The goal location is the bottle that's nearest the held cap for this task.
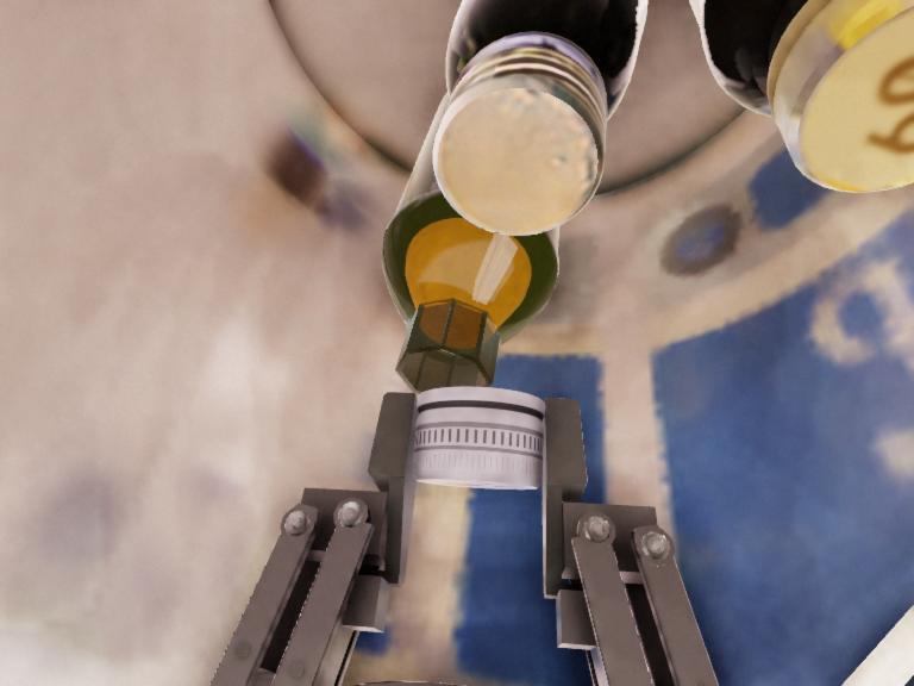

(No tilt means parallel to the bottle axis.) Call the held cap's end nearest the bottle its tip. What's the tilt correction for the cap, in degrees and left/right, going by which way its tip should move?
8° right

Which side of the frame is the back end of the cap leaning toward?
Right

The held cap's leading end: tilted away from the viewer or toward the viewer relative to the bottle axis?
Toward

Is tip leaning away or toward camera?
toward

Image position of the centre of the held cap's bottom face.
(480, 401)

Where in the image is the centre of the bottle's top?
(443, 376)

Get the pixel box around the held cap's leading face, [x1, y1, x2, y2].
[418, 386, 544, 414]

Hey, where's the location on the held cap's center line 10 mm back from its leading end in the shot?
(478, 445)

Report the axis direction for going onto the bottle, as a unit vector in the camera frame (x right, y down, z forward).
[0.18, -0.76, 0.62]

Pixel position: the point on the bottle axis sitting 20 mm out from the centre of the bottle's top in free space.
(425, 451)

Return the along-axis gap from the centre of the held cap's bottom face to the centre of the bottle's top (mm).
5.4

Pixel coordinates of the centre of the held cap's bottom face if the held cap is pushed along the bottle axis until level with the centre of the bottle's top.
(484, 382)

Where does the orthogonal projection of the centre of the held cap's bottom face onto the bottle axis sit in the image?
(439, 395)

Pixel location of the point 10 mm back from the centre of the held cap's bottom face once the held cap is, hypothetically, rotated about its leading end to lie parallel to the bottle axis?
(473, 440)
